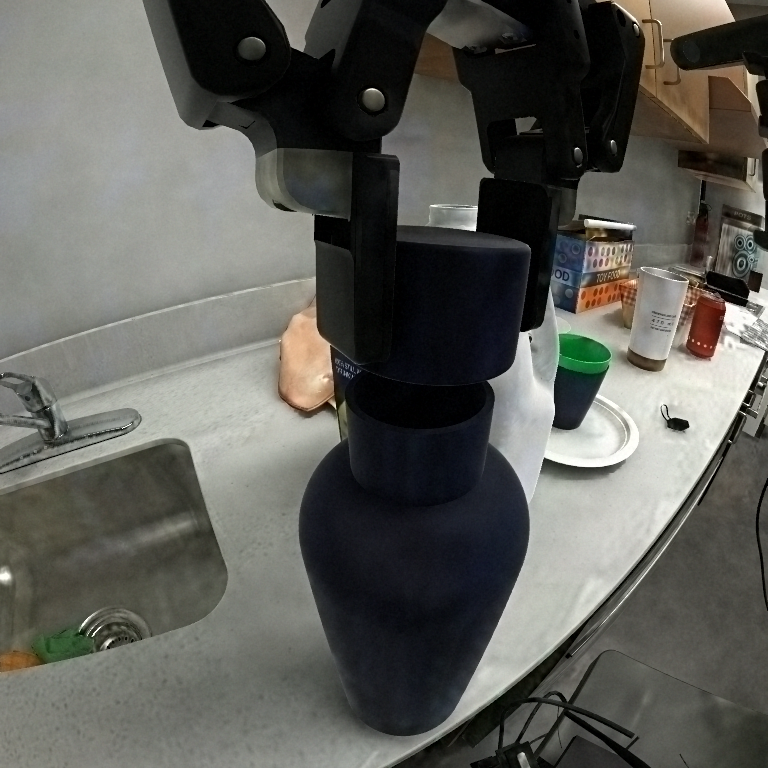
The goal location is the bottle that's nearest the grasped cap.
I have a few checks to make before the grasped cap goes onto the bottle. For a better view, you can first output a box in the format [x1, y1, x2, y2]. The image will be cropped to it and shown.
[260, 160, 600, 500]
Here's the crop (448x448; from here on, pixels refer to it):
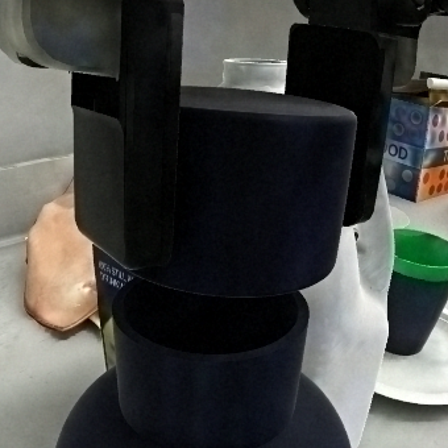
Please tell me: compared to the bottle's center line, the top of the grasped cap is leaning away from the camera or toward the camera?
away
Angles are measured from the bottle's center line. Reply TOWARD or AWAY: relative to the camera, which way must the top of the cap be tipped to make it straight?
TOWARD
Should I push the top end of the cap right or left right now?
Left
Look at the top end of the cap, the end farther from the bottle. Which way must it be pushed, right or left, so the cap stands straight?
Left
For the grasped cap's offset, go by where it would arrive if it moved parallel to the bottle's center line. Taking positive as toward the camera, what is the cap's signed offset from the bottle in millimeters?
-5.1 mm
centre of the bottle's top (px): (210, 303)
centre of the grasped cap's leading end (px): (221, 246)
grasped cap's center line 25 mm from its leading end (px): (231, 110)
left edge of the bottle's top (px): (112, 299)
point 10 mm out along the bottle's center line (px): (212, 253)
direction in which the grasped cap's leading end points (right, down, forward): [-0.03, 0.89, 0.46]
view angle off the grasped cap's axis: 68 degrees
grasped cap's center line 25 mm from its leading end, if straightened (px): (224, 111)
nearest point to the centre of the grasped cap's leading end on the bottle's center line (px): (212, 257)
